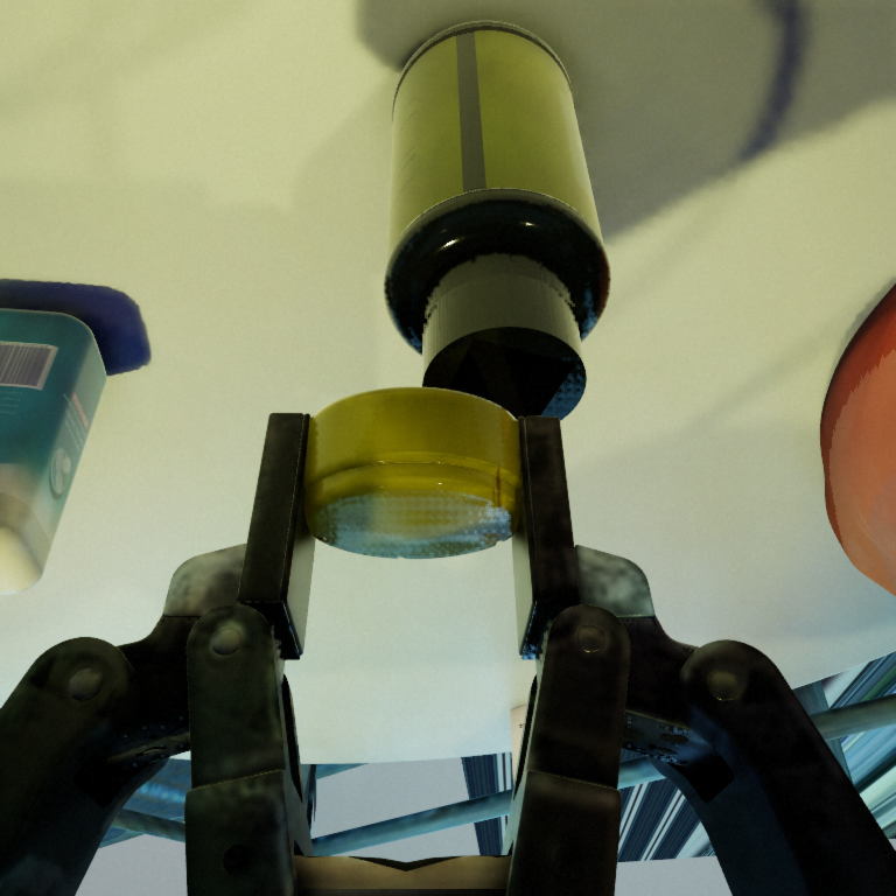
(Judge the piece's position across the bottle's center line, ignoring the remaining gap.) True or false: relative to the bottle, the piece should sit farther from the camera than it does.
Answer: True
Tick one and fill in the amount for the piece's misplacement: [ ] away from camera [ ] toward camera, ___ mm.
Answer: Toward camera, 3 mm
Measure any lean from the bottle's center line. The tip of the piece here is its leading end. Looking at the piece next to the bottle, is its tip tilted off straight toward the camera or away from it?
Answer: Its tip is tilted off toward the camera.
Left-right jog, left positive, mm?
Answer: -18 mm
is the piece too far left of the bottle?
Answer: yes
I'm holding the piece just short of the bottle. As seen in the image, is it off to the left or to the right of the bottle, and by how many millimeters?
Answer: To the left, 18 mm
